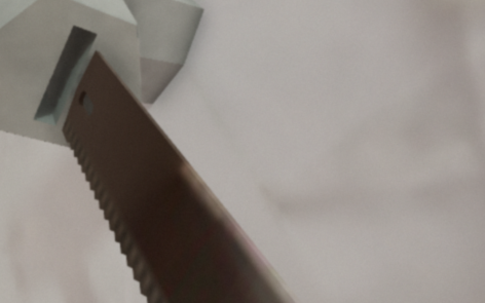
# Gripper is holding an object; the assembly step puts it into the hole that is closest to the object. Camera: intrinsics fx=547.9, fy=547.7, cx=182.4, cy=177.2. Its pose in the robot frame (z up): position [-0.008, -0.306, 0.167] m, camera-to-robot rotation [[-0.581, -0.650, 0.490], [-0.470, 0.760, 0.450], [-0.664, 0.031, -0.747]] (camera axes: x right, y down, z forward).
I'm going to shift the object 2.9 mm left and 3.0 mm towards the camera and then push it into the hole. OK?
Not yet. Swing the object's tail end 6 degrees left and 6 degrees away from the camera, pivoting on its leading end. Then make that move, and guide it straight in.

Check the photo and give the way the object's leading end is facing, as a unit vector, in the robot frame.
[0.93, 0.14, -0.33]

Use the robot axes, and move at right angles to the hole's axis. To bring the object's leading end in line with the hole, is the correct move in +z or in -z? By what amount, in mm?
3.9 mm +z

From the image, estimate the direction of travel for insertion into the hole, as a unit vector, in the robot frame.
[0.94, 0.00, -0.35]

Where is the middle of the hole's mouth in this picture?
(64, 78)

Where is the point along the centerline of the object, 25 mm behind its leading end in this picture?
(102, 128)

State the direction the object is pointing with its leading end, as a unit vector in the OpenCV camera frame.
[-0.39, -0.51, 0.77]

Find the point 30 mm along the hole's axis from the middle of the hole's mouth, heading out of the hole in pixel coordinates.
(82, 137)

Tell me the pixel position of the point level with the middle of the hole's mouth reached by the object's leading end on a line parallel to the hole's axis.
(76, 84)

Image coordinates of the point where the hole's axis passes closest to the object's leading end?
(65, 83)

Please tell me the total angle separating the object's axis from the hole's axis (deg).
8
